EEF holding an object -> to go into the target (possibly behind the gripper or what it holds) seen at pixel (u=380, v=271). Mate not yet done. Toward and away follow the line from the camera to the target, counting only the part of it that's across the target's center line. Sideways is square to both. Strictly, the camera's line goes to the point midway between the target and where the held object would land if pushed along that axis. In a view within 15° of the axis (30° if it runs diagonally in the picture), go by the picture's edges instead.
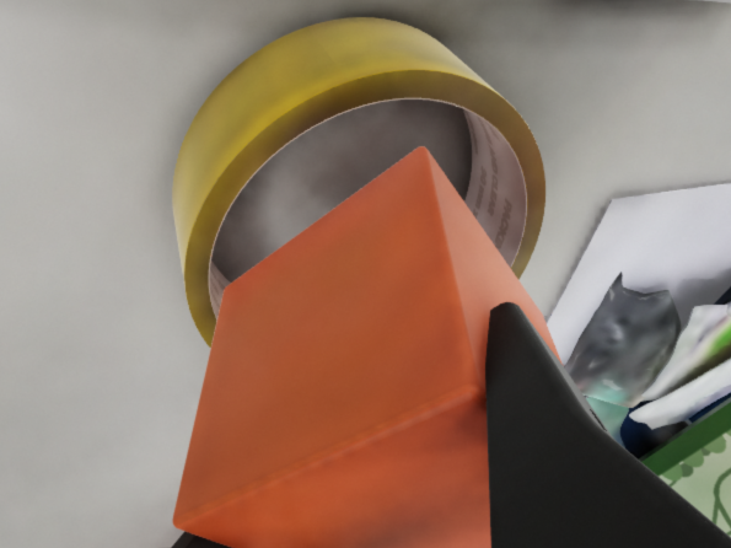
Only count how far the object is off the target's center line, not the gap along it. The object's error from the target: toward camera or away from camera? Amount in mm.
Toward camera, 3 mm.
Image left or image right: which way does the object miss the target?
Image left
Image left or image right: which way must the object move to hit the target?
Image right
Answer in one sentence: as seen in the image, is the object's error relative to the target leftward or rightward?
Its error is leftward.
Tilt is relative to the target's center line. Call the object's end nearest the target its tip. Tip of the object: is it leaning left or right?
Right.
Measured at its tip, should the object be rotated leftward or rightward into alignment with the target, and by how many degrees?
Leftward, 14°
